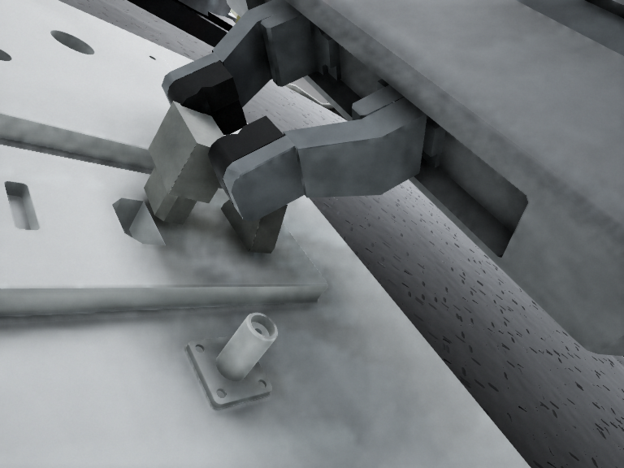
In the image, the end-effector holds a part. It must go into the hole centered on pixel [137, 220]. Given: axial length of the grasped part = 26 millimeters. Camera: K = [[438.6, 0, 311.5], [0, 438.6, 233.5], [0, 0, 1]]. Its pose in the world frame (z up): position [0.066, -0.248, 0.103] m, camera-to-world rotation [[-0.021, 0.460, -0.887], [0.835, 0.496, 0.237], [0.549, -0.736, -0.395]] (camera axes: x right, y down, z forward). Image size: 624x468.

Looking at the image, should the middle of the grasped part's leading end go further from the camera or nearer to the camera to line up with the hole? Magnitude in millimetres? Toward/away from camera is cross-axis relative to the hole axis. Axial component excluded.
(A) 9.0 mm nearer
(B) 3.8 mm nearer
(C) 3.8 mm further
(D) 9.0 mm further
A
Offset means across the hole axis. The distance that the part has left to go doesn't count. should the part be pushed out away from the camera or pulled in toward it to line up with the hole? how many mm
pulled in toward the camera, 9.0 mm
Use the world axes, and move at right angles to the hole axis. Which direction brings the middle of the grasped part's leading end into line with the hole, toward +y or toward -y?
-y
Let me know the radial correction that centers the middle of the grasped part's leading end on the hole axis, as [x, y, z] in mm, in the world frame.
[9.3, -2.9, 0.0]
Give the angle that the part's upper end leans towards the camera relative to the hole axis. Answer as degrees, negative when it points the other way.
0
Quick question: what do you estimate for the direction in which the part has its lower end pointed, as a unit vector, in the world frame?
[0.01, -0.01, -1.00]
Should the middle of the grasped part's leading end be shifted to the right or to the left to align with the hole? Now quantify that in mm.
3.9 mm left
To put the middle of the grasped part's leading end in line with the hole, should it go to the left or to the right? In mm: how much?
3.9 mm left
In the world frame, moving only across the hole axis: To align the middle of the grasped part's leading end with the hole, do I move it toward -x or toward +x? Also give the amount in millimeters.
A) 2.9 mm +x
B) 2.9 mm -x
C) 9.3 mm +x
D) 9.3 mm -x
C
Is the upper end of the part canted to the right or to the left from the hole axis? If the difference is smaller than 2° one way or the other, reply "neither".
neither
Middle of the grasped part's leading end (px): [162, 203]
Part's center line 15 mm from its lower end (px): [185, 162]
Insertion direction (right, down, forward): [-0.55, 0.74, 0.40]
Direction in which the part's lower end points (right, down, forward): [-0.56, 0.73, 0.39]
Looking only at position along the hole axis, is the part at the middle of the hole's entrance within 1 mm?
No
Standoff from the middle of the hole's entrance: 2.8 mm
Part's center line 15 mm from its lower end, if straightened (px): [185, 162]
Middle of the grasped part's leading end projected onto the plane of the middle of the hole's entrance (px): [158, 211]
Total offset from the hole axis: 9.8 mm
